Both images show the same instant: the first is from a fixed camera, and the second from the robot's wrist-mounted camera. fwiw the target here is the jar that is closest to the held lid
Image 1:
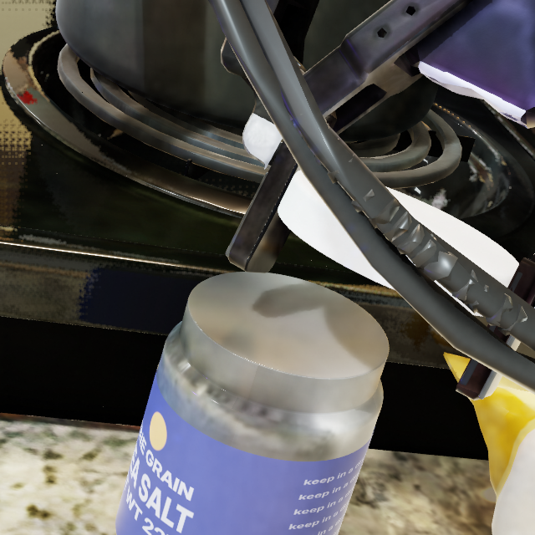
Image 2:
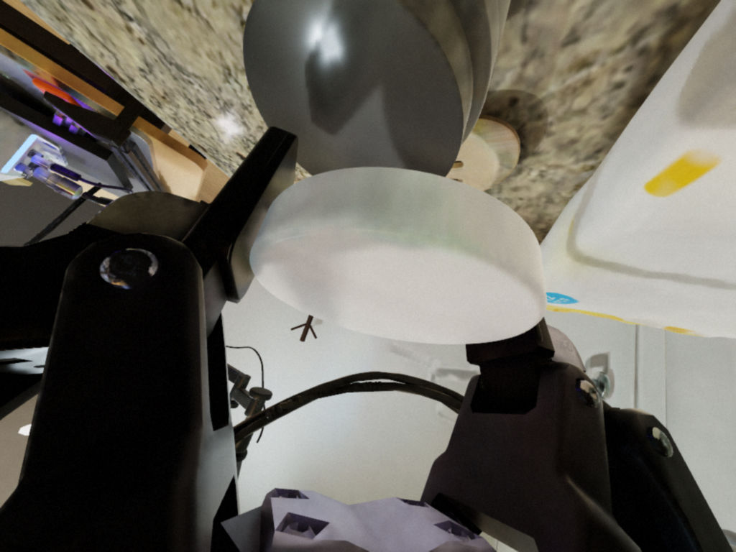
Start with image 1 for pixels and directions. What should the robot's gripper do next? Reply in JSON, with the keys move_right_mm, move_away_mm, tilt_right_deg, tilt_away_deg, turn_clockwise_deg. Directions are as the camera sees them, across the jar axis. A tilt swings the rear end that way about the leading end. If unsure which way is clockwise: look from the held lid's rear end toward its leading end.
{"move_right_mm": -21.5, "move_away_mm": 9.2, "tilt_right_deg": -7, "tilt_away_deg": -10, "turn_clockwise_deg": 0}
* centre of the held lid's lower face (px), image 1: [391, 257]
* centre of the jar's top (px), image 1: [289, 320]
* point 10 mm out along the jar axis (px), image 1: [298, 289]
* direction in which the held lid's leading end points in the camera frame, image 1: [-0.38, 0.89, 0.26]
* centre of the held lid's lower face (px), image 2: [389, 272]
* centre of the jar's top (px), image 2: [350, 136]
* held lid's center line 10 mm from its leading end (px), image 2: [382, 306]
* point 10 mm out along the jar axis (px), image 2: [338, 165]
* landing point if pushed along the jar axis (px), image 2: [419, 180]
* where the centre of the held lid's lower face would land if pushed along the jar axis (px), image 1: [359, 358]
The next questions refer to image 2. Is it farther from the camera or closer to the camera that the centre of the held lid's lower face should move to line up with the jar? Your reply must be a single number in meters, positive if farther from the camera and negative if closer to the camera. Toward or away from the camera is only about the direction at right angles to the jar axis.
-0.0047
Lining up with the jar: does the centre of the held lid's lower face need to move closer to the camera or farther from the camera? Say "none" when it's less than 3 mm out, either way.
closer
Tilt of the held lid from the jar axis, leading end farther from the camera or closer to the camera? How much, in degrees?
11 deg farther
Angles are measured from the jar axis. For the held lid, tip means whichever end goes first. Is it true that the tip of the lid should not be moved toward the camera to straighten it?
No
